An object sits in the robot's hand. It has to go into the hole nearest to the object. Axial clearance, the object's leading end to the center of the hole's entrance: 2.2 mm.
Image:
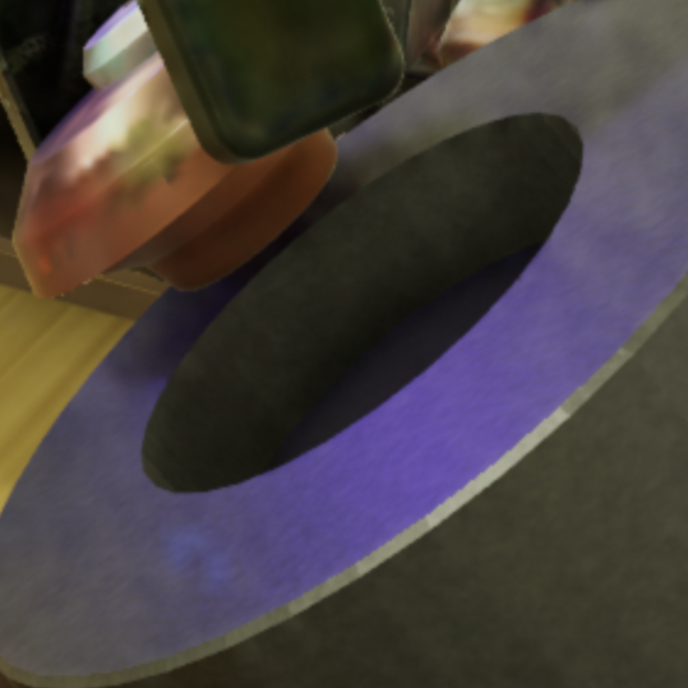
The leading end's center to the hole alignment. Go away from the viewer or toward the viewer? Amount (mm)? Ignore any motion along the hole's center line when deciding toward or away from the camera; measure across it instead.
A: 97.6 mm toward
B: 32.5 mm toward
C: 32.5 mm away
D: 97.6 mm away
B
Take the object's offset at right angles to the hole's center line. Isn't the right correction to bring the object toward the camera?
Yes
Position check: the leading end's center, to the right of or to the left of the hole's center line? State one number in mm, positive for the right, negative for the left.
-2.3
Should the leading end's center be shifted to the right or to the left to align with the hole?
right
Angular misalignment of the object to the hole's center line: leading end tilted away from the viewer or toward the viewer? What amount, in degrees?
toward, 3 degrees
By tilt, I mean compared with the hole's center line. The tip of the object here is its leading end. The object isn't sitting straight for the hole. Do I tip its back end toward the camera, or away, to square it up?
Toward
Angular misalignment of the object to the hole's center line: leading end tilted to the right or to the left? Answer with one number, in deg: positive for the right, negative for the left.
1
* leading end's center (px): (260, 223)
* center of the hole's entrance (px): (351, 295)
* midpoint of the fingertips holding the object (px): (221, 189)
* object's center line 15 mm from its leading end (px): (173, 124)
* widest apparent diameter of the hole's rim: 554 px
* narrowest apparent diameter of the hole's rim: 183 px
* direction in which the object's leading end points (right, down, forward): [0.66, 0.72, 0.19]
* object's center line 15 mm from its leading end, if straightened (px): (176, 123)
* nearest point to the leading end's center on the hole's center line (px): (337, 279)
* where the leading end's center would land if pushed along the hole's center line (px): (272, 237)
